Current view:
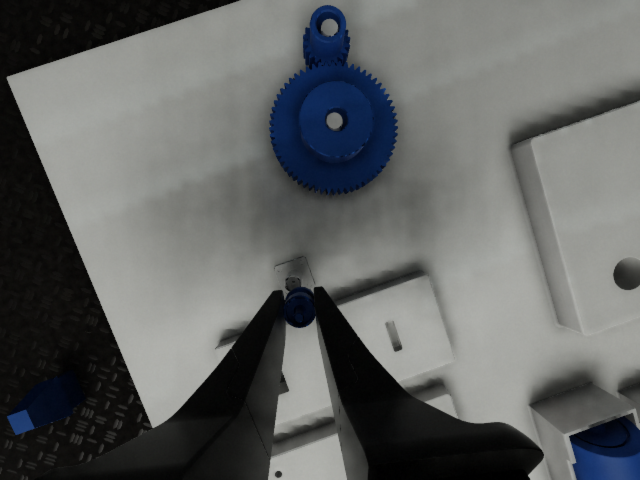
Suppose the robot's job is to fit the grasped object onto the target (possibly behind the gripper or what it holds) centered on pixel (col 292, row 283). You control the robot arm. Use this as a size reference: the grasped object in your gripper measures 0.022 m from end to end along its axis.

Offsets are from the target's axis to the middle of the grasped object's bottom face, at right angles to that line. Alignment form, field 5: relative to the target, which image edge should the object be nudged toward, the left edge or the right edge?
Left edge
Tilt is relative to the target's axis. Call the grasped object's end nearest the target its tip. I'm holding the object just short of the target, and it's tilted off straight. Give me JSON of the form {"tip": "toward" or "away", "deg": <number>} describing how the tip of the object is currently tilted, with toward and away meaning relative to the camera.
{"tip": "away", "deg": 2}
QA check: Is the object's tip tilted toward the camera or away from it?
The tip is tilted 2° away from the camera.
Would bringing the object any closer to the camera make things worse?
No
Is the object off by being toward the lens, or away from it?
Away from the lens, 7.6 mm.
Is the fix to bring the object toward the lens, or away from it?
Toward the lens, 7.6 mm.
